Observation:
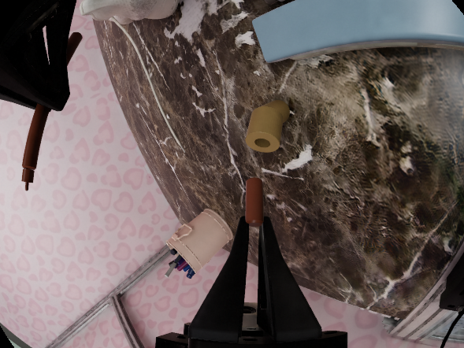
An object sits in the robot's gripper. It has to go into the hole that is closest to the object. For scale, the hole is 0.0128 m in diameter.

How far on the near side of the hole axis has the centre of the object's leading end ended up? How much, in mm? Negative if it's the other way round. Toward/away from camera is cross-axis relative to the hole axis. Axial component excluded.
4.1

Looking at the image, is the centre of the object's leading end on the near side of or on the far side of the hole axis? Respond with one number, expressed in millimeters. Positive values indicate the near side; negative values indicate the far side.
4.1

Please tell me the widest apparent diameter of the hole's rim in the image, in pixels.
16

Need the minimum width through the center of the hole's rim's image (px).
9

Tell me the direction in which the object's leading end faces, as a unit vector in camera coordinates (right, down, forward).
[0.02, -0.88, 0.47]

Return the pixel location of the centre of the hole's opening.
(262, 143)

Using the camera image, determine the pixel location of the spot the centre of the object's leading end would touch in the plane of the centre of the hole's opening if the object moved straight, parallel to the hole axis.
(262, 140)

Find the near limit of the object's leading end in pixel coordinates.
(254, 176)

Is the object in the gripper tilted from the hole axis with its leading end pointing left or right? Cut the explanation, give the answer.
left

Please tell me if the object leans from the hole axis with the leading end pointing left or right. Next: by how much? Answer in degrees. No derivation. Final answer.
10.6 degrees left

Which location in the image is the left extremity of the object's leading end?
(245, 180)

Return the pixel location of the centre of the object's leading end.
(254, 180)

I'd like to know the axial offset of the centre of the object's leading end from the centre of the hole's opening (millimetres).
35.2

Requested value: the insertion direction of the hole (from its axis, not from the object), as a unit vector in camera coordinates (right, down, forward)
[0.21, -0.91, 0.35]

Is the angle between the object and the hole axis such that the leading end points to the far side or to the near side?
far side

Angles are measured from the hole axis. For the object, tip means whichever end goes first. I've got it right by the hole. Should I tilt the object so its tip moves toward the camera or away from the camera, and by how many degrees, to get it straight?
Tip toward the camera, 7.7°
